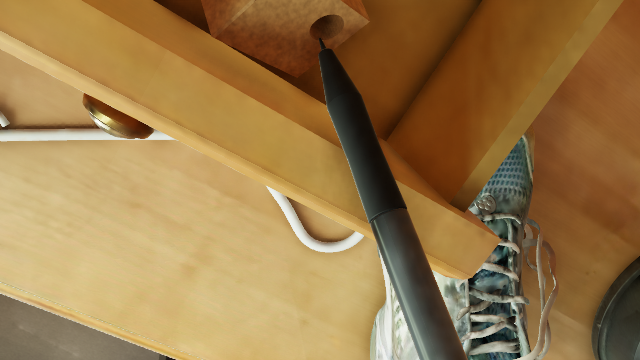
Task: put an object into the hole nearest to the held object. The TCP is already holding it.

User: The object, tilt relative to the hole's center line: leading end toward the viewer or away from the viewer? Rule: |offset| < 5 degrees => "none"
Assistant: none

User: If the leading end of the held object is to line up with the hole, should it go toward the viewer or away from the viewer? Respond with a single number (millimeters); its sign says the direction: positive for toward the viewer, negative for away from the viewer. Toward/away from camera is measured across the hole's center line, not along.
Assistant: -2.3

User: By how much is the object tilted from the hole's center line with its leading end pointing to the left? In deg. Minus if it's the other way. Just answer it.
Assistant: 0.4

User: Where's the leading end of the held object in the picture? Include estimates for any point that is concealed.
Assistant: x=319, y=38

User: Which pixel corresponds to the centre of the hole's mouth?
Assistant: x=326, y=27

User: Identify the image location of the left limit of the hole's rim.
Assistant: x=309, y=35

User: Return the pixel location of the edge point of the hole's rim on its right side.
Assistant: x=344, y=20

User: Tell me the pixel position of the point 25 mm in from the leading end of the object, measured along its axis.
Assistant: x=351, y=118

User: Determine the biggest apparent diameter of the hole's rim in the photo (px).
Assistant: 37

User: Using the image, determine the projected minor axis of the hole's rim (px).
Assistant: 23

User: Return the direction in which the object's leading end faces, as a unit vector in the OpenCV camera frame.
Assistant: [-0.31, -0.87, 0.38]

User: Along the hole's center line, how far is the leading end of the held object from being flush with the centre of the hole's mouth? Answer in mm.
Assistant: 3.8 mm

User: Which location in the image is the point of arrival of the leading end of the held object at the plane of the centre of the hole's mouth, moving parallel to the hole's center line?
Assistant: x=315, y=26
